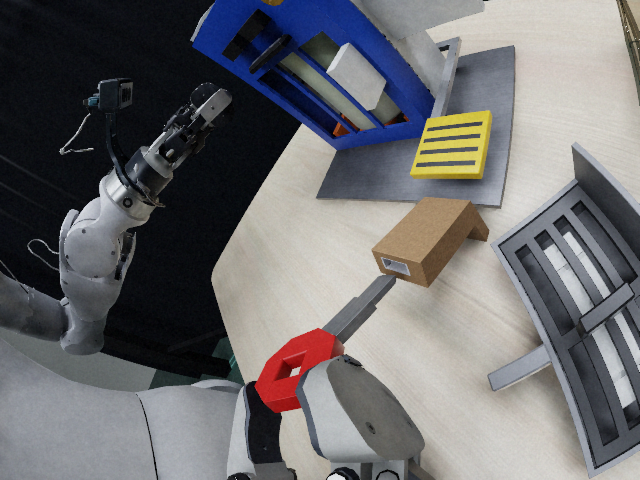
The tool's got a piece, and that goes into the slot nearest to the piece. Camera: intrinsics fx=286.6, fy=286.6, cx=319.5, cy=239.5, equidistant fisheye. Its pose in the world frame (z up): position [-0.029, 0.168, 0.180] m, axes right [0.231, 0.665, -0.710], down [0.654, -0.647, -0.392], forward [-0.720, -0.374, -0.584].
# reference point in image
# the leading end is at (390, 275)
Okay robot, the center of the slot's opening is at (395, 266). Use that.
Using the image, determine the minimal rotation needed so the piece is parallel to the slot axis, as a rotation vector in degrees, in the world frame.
[0, 0, 0]

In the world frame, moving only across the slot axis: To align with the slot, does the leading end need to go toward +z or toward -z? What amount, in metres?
+z, 0.001 m

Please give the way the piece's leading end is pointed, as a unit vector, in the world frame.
[-0.50, 0.72, -0.48]

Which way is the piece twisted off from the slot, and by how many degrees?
Counterclockwise, 16°
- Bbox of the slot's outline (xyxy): [382, 257, 408, 274]
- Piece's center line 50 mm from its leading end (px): (321, 346)
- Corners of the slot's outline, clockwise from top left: (382, 257), (405, 264), (408, 274), (386, 267)
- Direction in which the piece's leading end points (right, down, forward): [0.71, -0.60, 0.37]

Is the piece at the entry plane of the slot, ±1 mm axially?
No
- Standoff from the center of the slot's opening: 0.006 m
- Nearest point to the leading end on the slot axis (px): (388, 273)
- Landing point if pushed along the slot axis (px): (397, 268)
